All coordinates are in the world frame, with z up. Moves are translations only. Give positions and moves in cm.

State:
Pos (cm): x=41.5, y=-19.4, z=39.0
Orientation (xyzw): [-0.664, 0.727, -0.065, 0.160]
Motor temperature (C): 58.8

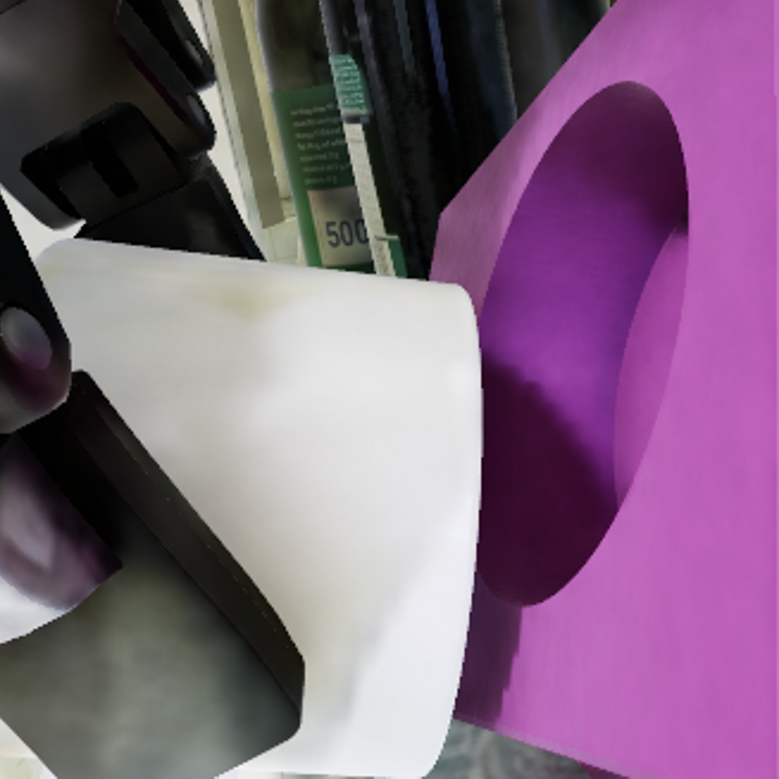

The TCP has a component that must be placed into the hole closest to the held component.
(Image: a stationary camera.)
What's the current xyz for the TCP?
x=41.5, y=-19.4, z=39.0

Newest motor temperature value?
58.8 C

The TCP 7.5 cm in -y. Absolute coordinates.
x=41.5, y=-26.9, z=39.0
